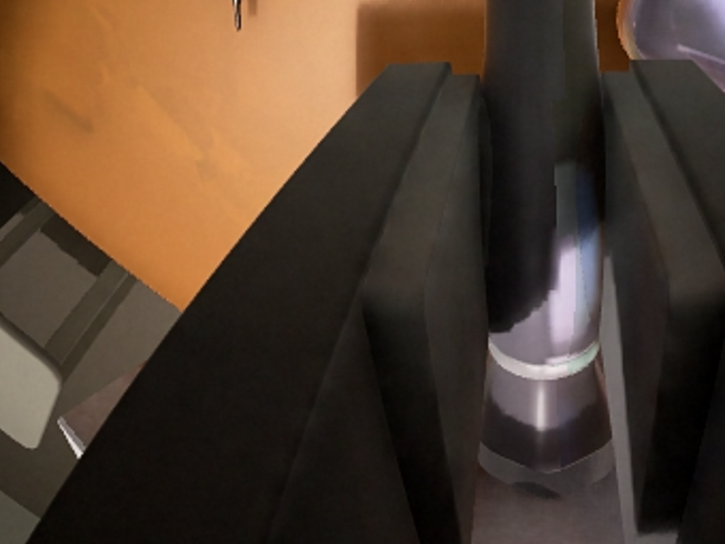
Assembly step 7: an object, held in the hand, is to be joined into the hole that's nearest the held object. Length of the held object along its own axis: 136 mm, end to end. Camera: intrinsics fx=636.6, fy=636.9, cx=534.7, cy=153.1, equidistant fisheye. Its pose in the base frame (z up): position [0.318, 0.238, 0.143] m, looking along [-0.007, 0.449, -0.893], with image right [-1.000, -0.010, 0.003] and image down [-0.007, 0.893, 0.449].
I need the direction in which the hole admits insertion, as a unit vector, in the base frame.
[0.10, 1.00, 0.00]
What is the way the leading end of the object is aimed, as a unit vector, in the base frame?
[-0.03, 1.00, 0.04]
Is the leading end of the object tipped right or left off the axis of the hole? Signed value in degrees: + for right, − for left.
8
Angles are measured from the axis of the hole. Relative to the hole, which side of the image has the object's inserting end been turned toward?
Right
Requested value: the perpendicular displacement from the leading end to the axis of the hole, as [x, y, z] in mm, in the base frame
[-0.4, 0.0, -0.5]
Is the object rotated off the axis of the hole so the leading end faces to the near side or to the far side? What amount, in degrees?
near side, 1°
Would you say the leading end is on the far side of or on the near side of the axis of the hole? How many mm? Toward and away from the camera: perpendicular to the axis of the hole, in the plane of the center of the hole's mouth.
near side, 0.5 mm
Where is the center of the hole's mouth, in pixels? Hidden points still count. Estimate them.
(545, 438)
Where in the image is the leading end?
(545, 425)
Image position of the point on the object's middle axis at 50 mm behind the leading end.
(540, 39)
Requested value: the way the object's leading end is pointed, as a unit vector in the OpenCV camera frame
[0.02, 0.91, 0.41]
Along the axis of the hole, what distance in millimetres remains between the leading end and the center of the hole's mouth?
3.5 mm
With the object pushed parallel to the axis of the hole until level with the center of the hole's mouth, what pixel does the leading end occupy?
(542, 440)
